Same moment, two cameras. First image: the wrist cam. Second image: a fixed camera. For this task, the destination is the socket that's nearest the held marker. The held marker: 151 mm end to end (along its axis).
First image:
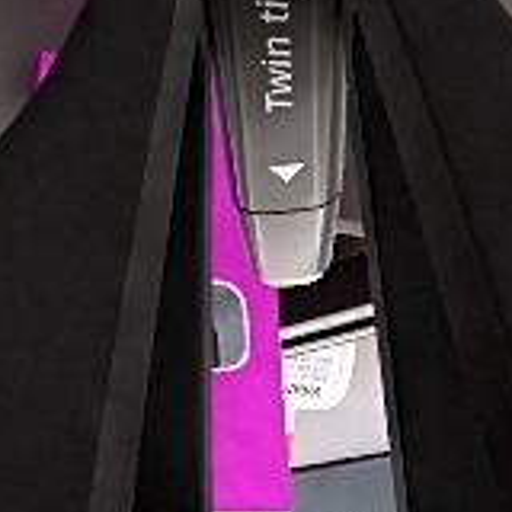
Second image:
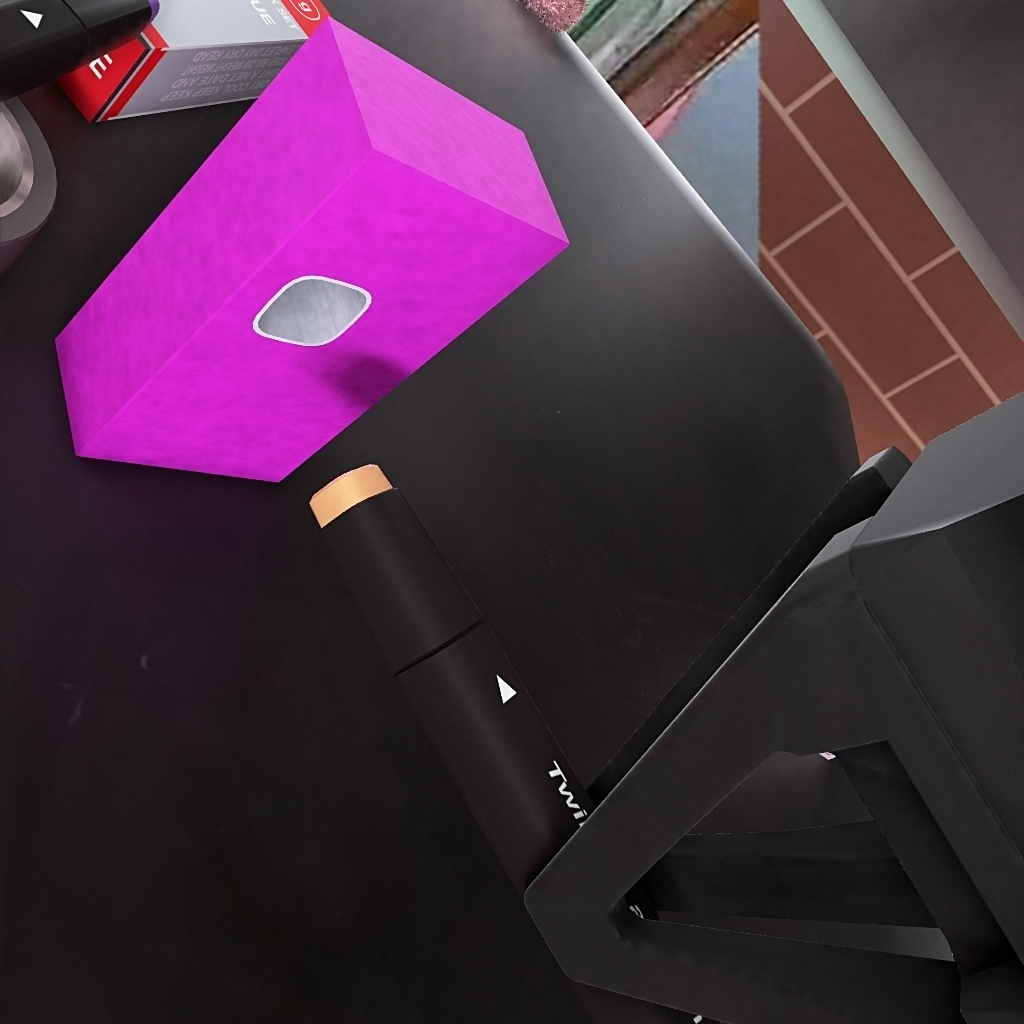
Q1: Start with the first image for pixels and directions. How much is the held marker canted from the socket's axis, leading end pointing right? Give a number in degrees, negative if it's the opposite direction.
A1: 21.4

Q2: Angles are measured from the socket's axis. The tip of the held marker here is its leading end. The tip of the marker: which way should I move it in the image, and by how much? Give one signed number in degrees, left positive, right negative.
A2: 21.4°
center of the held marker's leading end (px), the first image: [289, 255]
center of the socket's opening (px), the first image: [201, 324]
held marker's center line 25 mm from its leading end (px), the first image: [284, 179]
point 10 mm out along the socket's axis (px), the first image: [217, 306]
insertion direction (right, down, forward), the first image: [-0.32, 0.53, 0.78]
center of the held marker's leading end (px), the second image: [341, 481]
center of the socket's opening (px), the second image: [312, 312]
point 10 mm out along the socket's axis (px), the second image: [326, 361]
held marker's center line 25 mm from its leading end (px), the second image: [422, 618]
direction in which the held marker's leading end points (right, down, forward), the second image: [-0.51, -0.86, 0.04]
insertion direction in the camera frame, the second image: [-0.31, -0.88, 0.35]
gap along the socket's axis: 33.7 mm
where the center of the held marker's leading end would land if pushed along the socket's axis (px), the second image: [292, 306]
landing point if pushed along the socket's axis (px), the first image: [225, 326]
